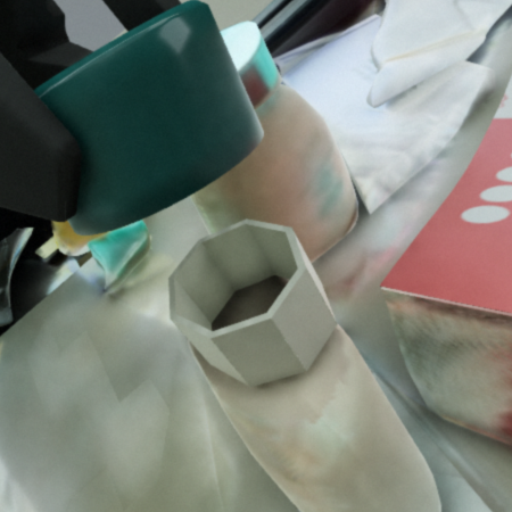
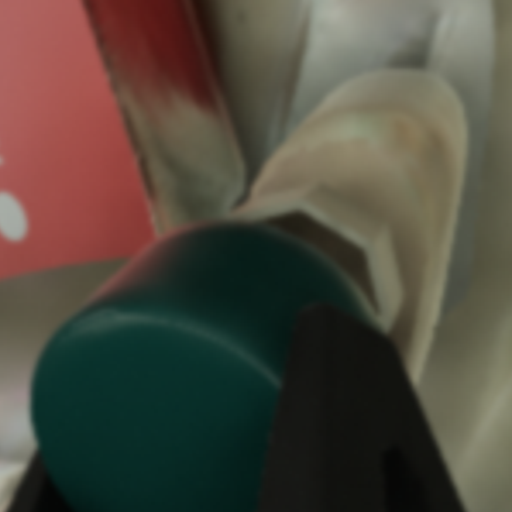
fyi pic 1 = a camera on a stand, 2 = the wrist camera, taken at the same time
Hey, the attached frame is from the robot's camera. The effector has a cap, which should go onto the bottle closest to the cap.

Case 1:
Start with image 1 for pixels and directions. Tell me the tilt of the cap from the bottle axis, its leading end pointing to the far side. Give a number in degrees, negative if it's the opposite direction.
-17

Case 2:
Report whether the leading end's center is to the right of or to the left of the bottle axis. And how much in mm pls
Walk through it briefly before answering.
Leading end at (163, 178), bottle at (230, 273)
Gap along the axis ≈ 26.3 mm
Pushed straight on, it lands at (228, 273)
Its miss has a component of 1.2 px left
Scale that way ≈ 5.04 px/mm
Offset = 1.2 / 5.04 = 0.2 mm
Final answer: left, 0.2 mm

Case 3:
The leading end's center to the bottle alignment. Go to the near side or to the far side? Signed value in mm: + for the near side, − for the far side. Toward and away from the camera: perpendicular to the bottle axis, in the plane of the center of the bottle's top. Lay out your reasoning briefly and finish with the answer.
Image 1: leading end at (163, 178), bottle at (230, 273)
Image 2: leading end at (247, 357), bottle at (285, 305)
Let g be the gap along the axis, d the offset away from image 1's camera, and s the offset to the right in image 1
s ≈ -0.2 mm
In image 1 it looks 19.5 mm out along the axis: 0.74 g + 0.68 d = 19.5
In image 2 it looks 7.6 mm out along the axis: 0.29 g + 0.88 d + 0.39 s = 7.6
Solving: g = 26.3 mm, d = 0.1 mm
Final answer: 0.1
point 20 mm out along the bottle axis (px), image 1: (182, 203)
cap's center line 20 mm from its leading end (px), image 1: (106, 69)
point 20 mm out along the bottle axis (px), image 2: (256, 341)
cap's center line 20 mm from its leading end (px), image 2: (176, 447)
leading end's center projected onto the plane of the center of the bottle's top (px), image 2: (287, 307)
